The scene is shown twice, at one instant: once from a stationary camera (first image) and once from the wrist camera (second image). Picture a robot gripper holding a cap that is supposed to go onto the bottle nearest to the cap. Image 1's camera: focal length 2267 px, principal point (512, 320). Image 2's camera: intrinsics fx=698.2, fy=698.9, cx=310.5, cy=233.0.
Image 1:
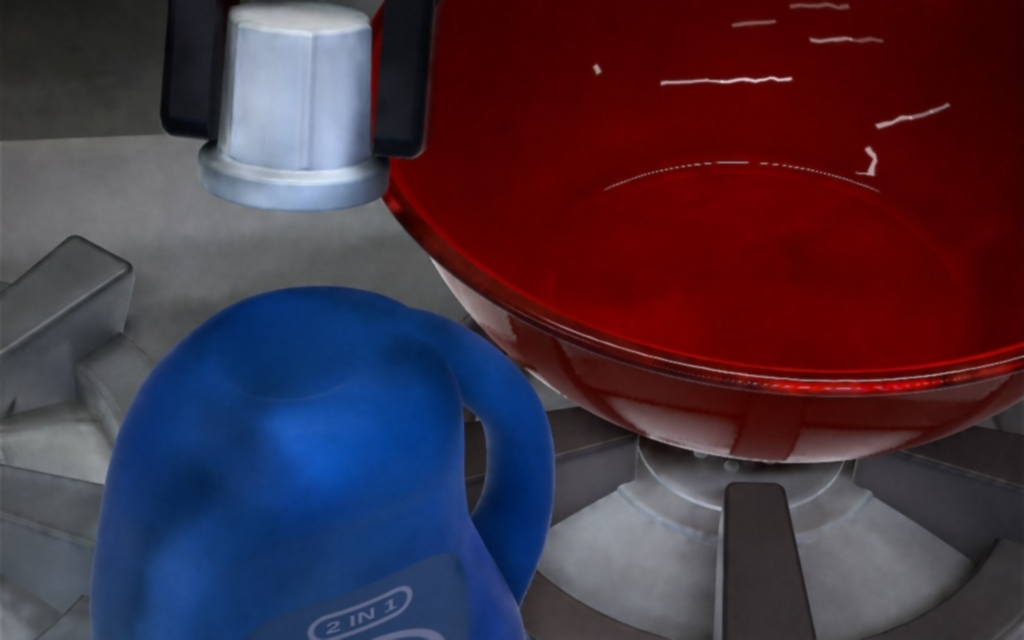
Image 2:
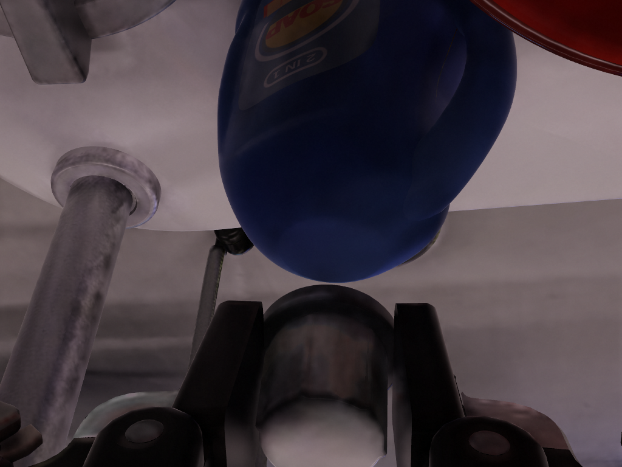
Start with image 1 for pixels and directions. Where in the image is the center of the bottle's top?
(292, 343)

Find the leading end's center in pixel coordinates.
(293, 184)

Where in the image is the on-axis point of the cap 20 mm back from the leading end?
(298, 42)

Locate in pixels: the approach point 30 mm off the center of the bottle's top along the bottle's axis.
(283, 177)

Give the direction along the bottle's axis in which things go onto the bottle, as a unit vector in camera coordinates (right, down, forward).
[-0.02, 0.75, 0.66]

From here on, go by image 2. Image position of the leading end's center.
(328, 342)

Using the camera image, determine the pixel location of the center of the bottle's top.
(333, 251)

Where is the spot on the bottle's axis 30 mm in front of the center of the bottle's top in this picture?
(324, 383)

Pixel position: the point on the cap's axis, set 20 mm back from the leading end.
(322, 424)

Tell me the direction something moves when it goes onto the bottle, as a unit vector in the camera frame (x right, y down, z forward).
[0.08, -0.78, 0.62]

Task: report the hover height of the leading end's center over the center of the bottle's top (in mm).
24.7 mm

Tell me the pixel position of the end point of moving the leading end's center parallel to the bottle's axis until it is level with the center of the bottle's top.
(335, 235)

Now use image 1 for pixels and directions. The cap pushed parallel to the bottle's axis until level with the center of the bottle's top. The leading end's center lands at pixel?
(300, 319)

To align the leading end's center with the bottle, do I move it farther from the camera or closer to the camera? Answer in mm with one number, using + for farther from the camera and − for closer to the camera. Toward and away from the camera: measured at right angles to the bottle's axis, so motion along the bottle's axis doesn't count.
-5.1

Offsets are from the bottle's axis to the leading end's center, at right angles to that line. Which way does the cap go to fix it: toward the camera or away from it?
Toward the camera, 5.1 mm.

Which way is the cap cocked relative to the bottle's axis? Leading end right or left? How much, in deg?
left, 5°

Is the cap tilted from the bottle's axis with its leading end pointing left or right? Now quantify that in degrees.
left, 5°

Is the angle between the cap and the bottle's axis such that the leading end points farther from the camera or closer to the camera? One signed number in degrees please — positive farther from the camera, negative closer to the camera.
-21

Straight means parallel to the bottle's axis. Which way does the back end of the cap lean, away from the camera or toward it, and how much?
Away from the camera, 21 degrees.
